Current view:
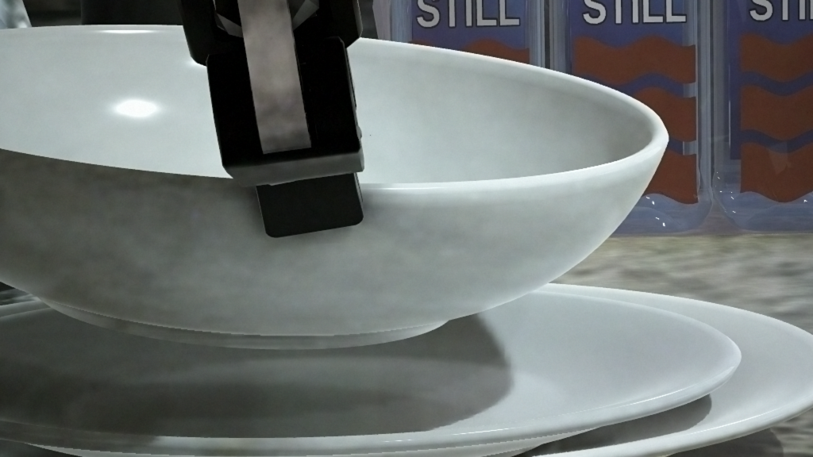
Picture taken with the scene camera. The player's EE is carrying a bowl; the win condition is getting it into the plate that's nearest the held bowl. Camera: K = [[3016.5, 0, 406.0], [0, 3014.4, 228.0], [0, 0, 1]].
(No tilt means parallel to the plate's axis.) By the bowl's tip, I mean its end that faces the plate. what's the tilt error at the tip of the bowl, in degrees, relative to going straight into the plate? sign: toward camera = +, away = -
-5°

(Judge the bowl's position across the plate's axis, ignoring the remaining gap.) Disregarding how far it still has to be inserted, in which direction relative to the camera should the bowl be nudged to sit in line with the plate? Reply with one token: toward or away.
toward

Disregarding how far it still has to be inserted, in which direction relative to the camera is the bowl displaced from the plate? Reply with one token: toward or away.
away

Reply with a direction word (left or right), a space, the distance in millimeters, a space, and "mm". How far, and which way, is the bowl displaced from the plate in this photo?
left 16.5 mm

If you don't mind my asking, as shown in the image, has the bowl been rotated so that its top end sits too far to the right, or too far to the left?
Its top end sits 5° too far to the right.

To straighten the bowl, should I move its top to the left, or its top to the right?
Top to the left

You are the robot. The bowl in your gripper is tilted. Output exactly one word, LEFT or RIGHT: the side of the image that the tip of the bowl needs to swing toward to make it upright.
RIGHT
